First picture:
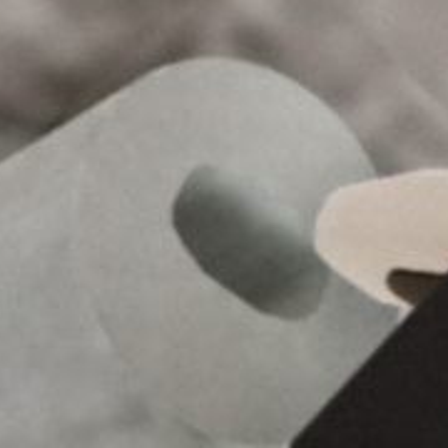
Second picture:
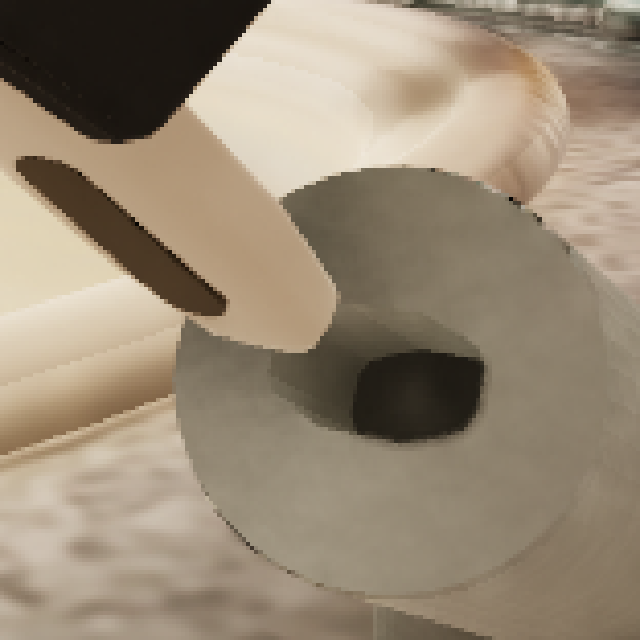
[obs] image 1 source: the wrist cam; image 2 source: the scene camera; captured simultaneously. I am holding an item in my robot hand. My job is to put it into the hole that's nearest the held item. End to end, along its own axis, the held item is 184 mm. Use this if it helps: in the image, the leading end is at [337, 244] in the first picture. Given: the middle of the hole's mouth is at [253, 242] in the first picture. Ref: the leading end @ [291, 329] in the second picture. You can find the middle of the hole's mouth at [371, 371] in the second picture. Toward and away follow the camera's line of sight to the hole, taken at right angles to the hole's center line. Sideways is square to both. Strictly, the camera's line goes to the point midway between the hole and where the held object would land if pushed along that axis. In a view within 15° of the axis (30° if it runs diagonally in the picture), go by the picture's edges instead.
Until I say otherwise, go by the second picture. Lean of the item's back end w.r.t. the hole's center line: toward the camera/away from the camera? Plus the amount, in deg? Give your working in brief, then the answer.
If it were straight, the item would be seen about 27° from end-on
It's seen about 40° from end-on
Its back end leans 40 - 27 = 13° away from the camera, so its leading end points toward the camera
Answer: away, 13°
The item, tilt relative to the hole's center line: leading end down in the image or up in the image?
down
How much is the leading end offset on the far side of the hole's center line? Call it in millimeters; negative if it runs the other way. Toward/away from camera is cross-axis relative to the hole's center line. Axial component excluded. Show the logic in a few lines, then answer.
The second picture: leading end at [291, 329], hole at [371, 371]
The first picture: leading end at [337, 244], hole at [253, 242]
Let g be the gap along the axis, d the offset away from the second picture's camera, and s the offset downward in the second picture
s ≈ 0.1 mm
In the second picture it looks 5.2 mm out along the axis: 0.41 g + 0.91 d = 5.2
In the first picture it looks 5.2 mm out along the axis: 0.63 g + 0.26 d + 0.74 s = 5.2
Solving: g = 7.1 mm, d = 2.5 mm
Answer: +2.5
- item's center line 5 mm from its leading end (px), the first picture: [386, 246]
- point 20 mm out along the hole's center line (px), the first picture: [443, 161]
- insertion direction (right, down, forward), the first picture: [-0.67, 0.37, 0.64]
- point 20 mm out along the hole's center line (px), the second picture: [232, 294]
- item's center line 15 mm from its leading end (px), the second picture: [162, 208]
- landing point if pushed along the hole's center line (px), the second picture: [337, 354]
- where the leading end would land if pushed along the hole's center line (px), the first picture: [275, 269]
